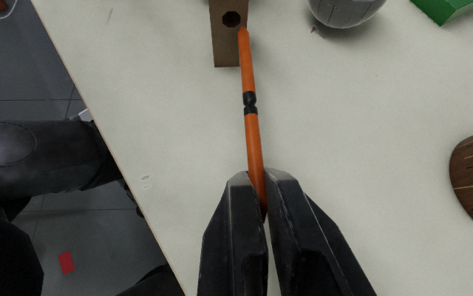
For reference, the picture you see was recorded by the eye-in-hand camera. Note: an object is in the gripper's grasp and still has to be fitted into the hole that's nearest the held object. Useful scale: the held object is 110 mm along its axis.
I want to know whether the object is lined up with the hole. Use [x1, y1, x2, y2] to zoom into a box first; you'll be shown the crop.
[180, 0, 280, 100]
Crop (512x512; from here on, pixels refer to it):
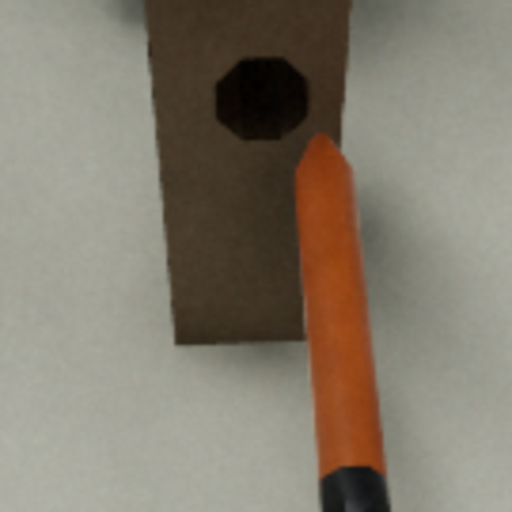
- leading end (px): (320, 143)
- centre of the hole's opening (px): (262, 100)
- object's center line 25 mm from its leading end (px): (335, 307)
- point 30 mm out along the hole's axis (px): (280, 314)
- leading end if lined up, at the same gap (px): (263, 118)
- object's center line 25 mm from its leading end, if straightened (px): (339, 318)
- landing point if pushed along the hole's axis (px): (318, 125)
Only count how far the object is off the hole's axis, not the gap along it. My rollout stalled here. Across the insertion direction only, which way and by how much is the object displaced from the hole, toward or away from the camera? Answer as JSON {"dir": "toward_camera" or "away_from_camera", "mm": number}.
{"dir": "away_from_camera", "mm": 4.2}
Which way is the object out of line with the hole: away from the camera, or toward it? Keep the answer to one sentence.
It is out of line away from the camera.
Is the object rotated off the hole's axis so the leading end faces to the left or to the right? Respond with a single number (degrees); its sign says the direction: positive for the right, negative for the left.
1
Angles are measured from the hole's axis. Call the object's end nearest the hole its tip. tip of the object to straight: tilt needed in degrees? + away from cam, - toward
-4°
